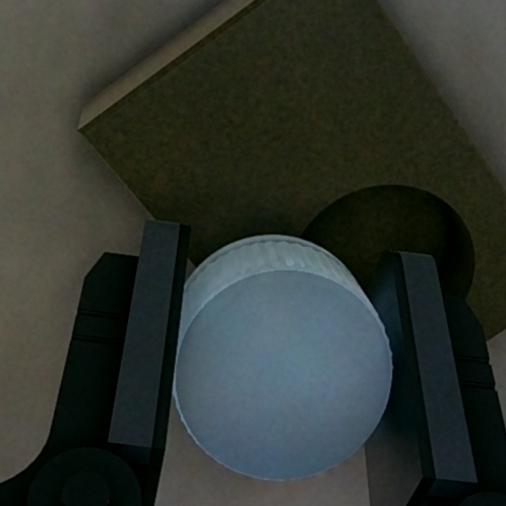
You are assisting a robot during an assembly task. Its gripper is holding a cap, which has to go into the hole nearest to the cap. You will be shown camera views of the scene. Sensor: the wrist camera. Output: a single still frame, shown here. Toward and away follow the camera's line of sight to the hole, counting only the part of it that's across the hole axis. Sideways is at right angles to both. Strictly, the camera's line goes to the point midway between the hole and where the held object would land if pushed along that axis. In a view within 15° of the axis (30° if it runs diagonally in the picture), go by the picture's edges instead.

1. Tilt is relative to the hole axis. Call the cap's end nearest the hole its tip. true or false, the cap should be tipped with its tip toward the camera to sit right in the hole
true

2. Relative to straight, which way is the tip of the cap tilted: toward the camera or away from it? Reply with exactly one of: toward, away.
away
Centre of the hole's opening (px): (382, 272)
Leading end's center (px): (270, 332)
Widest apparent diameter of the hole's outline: 189 px
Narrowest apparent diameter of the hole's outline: 165 px
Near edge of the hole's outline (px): (354, 191)
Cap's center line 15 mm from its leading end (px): (281, 368)
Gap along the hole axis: 17 mm
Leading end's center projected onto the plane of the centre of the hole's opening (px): (258, 280)
